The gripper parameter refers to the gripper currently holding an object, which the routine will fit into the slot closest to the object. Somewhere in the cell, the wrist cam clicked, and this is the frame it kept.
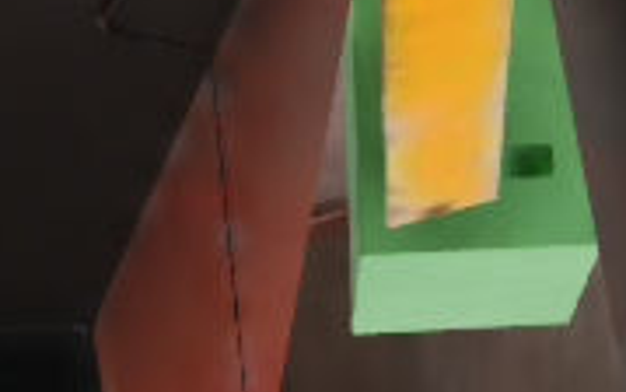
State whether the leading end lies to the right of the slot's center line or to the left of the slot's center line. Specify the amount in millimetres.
left, 3.5 mm
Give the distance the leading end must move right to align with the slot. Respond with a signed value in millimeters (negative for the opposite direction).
3.5
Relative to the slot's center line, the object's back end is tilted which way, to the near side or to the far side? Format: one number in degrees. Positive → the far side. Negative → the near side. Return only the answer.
4
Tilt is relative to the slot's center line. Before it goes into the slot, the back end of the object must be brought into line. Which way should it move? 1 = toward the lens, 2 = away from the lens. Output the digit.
1
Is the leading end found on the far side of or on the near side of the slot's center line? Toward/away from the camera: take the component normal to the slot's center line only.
near side
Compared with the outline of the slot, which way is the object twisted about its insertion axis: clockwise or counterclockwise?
It's twisted counterclockwise.
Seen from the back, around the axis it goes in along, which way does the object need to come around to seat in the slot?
Clockwise
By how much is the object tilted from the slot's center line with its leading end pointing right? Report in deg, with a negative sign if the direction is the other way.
4
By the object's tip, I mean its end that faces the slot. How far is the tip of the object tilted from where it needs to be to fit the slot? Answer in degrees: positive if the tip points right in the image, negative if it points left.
+4°
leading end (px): (441, 209)
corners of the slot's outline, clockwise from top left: (419, 149), (552, 143), (554, 176), (420, 182)
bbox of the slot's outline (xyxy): [419, 143, 554, 182]
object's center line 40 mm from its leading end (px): (443, 45)
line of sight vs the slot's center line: 18 degrees
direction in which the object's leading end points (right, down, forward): [-0.06, 0.52, 0.85]
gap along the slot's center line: 7.7 mm
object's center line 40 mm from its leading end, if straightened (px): (467, 78)
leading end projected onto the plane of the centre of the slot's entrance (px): (437, 231)
